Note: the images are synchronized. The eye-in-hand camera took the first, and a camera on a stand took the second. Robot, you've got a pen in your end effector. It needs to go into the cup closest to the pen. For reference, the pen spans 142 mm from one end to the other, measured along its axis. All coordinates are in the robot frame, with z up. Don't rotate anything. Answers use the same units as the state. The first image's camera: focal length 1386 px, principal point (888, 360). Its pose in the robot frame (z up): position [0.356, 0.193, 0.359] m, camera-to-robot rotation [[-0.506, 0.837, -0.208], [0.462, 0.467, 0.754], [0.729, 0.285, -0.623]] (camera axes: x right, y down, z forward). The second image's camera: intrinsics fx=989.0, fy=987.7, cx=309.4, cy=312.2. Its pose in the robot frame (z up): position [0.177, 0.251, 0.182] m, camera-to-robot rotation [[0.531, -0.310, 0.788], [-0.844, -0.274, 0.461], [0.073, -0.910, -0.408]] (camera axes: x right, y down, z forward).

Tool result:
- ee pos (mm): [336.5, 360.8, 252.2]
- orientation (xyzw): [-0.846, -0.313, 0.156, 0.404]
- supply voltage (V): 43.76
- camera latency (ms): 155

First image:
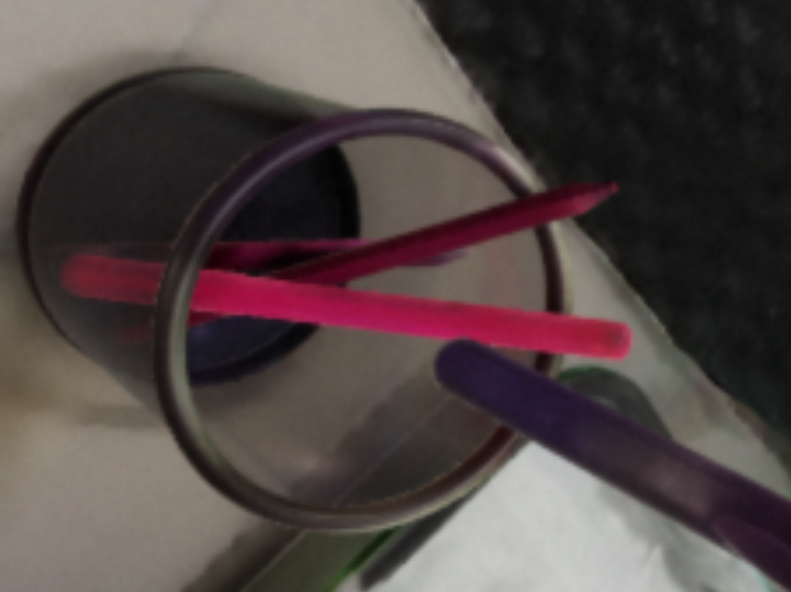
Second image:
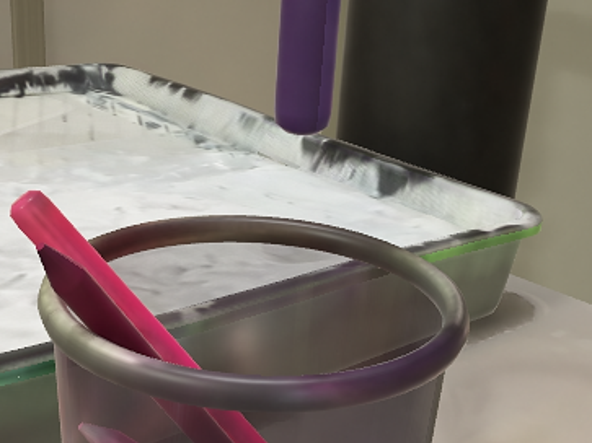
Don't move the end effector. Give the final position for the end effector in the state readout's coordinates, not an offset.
[336.5, 360.8, 252.2]
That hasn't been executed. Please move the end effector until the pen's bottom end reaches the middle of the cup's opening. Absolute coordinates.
[336.1, 368.7, 217.2]
